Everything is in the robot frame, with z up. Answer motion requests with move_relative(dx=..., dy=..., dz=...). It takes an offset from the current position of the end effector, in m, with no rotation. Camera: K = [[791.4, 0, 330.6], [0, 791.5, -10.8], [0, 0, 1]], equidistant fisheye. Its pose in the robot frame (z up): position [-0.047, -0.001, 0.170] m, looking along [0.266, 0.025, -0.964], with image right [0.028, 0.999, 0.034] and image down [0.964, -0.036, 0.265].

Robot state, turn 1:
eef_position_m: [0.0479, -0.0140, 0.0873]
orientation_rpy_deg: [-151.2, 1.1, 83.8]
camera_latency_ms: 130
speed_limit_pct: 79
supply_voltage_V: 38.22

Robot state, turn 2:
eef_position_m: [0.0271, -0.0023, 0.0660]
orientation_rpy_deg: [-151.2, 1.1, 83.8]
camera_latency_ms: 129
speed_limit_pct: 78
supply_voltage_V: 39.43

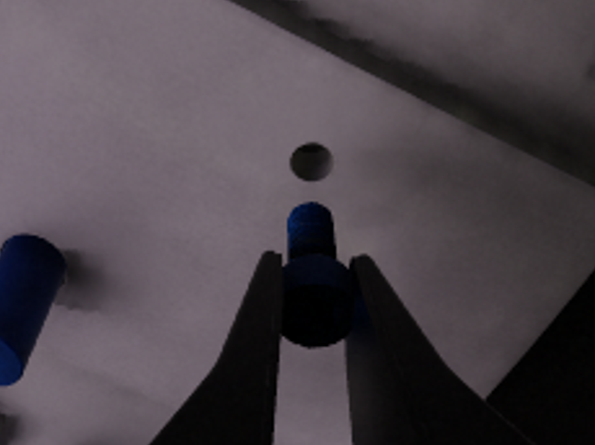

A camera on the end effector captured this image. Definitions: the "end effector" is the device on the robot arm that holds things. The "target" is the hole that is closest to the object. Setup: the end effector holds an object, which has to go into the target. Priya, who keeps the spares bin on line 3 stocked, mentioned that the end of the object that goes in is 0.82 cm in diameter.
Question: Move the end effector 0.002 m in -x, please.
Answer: move_relative(dx=-0.0020, dy=0.0000, dz=0.0000)
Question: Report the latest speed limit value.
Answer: 78%
